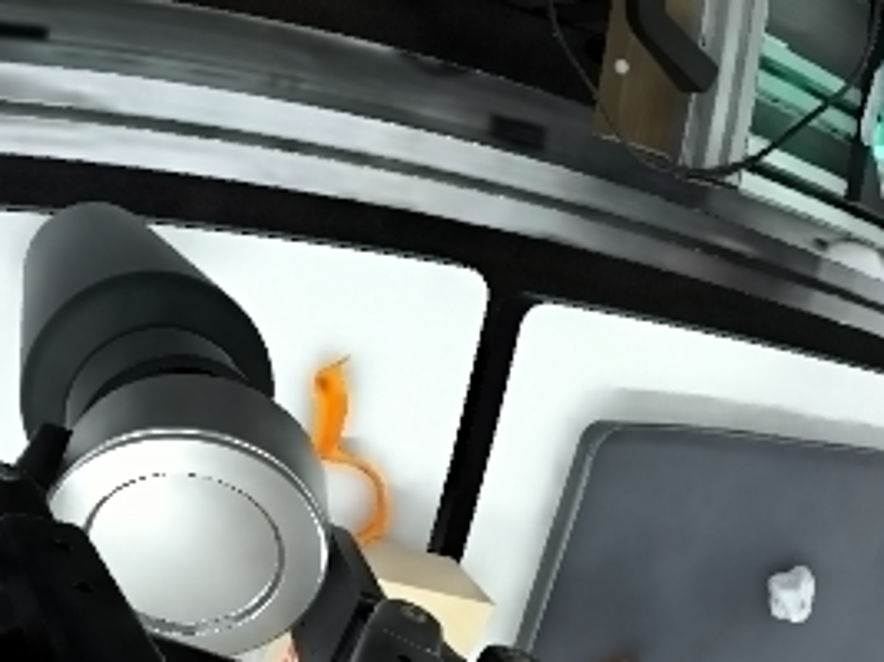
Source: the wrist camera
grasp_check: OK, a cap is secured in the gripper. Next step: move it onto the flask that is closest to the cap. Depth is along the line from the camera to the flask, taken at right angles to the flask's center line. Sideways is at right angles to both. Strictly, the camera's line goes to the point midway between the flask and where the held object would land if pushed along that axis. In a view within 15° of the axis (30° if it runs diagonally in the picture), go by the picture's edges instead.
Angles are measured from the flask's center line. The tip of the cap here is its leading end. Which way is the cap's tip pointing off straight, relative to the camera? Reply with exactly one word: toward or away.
toward
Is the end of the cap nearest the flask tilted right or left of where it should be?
right
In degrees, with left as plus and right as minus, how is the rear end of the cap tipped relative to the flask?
+17.9°
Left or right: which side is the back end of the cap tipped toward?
Left
